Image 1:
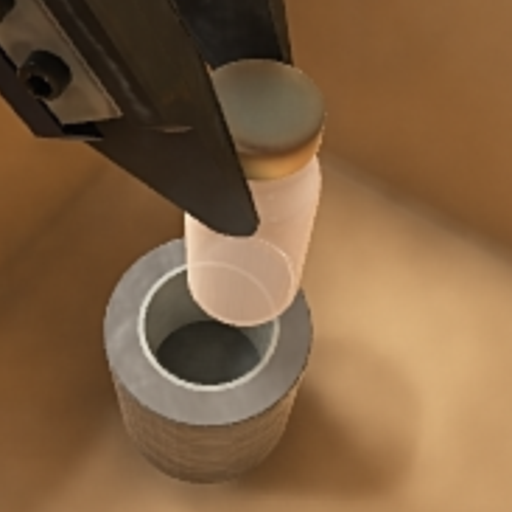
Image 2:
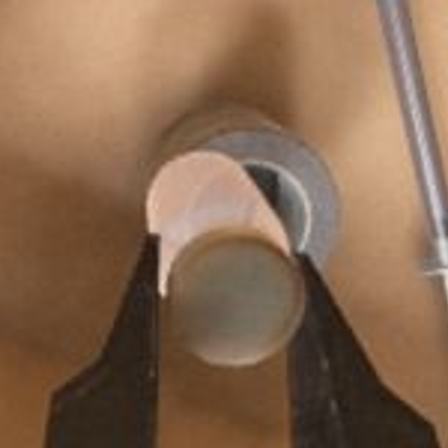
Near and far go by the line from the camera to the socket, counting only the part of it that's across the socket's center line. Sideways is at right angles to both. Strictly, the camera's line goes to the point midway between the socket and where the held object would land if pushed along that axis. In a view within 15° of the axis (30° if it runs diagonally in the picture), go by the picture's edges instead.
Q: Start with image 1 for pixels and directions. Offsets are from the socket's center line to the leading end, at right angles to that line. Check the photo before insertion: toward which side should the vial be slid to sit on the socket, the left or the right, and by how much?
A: The left, 6.2 mm

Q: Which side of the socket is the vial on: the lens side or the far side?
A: the far side

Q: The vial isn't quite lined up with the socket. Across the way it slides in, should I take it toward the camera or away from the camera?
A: toward

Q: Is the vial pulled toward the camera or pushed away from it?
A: pushed
